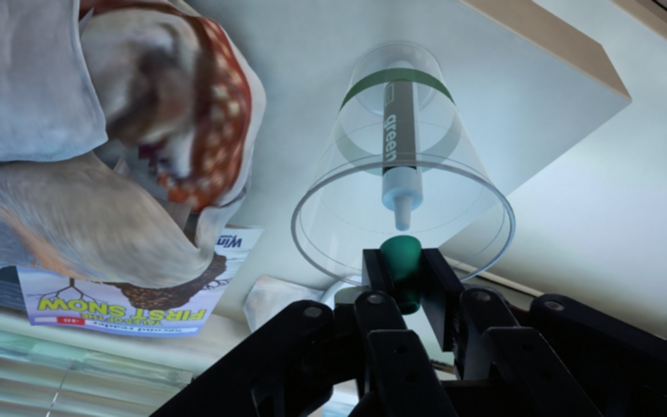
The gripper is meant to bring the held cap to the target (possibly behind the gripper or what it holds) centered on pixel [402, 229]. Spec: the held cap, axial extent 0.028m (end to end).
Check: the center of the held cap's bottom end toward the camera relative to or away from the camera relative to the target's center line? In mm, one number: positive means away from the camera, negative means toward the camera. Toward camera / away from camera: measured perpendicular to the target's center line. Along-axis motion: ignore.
0.9
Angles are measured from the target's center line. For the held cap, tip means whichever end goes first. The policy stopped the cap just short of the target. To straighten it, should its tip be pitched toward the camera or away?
Its tip should be pitched toward the camera.
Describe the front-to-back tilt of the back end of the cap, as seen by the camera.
Leaning toward the camera
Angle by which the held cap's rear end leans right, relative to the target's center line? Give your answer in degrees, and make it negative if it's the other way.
4
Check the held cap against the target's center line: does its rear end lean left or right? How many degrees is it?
4 degrees right
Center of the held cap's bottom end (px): (399, 247)
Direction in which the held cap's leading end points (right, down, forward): [0.01, -0.73, 0.69]
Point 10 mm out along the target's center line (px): (403, 250)
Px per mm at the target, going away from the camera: 1.4
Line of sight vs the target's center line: 54 degrees
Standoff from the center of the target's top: 8.3 mm
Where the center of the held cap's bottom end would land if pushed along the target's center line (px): (399, 231)
